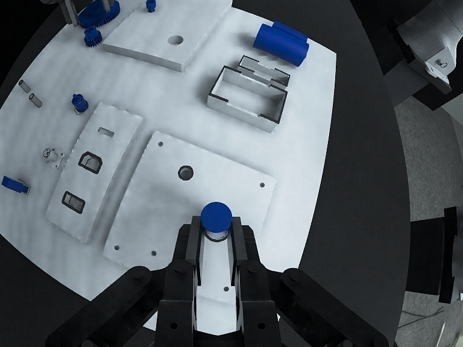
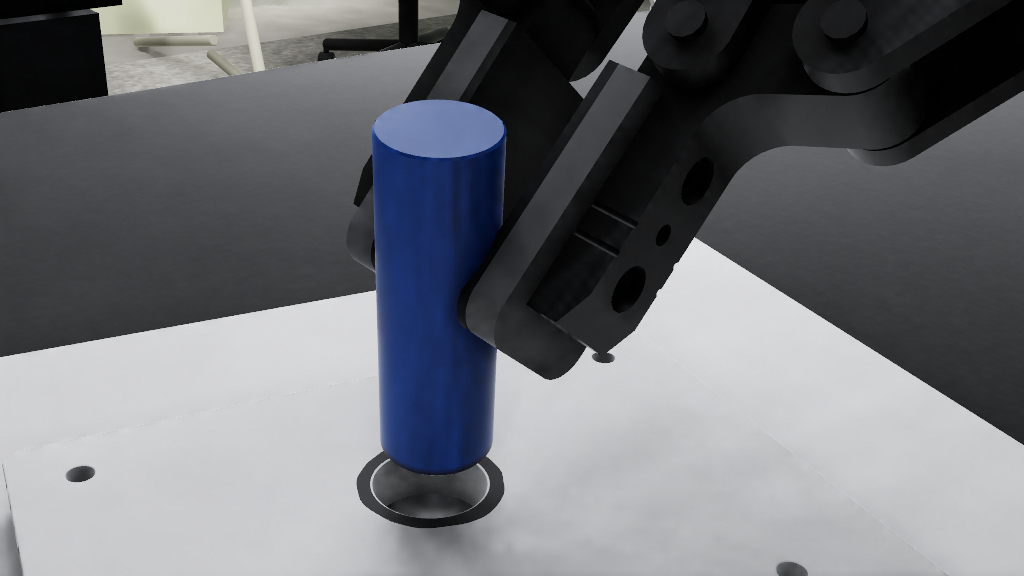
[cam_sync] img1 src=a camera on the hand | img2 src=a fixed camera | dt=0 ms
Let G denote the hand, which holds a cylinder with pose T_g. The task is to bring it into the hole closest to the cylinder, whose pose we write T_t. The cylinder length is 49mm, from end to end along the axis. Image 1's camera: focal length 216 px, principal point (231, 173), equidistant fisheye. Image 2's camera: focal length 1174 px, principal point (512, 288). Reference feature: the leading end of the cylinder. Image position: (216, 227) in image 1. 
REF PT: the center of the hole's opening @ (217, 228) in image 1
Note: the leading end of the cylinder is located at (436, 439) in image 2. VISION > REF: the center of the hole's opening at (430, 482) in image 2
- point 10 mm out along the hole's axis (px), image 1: (218, 228)
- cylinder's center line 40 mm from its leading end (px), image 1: (216, 219)
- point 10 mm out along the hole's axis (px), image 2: (430, 424)
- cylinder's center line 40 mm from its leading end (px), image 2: (438, 193)
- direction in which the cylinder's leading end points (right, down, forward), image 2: [-0.04, 0.83, 0.56]
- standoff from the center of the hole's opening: 9 mm
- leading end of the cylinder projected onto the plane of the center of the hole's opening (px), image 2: (436, 488)
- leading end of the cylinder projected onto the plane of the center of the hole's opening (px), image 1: (214, 227)

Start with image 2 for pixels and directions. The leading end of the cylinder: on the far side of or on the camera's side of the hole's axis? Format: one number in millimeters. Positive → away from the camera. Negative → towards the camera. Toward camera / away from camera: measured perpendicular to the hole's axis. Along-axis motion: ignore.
-2

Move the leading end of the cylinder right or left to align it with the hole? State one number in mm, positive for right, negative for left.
-1

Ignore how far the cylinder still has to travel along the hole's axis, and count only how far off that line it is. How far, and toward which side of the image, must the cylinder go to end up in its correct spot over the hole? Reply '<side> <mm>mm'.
left 1mm

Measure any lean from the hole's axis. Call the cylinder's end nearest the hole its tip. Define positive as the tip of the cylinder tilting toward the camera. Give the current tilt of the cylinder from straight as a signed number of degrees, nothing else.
-9

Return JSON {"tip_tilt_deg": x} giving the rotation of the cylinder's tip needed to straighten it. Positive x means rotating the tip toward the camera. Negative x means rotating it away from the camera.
{"tip_tilt_deg": 9}
